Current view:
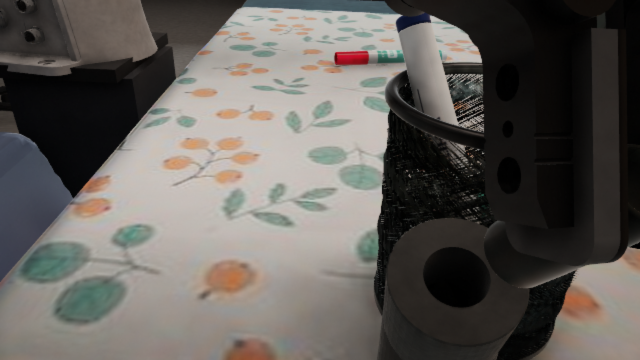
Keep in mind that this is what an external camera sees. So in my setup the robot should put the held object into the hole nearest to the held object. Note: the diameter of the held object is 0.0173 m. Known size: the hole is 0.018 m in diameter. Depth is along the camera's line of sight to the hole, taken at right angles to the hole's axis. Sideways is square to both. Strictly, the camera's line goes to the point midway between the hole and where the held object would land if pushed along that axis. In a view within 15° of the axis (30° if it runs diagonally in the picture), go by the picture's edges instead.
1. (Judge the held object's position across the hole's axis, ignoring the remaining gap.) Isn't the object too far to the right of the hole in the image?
Yes
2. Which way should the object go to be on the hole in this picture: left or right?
left
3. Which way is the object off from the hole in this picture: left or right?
right
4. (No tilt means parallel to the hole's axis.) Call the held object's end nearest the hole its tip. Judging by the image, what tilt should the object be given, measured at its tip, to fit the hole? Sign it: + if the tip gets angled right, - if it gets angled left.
20°
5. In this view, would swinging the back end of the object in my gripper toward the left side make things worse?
No
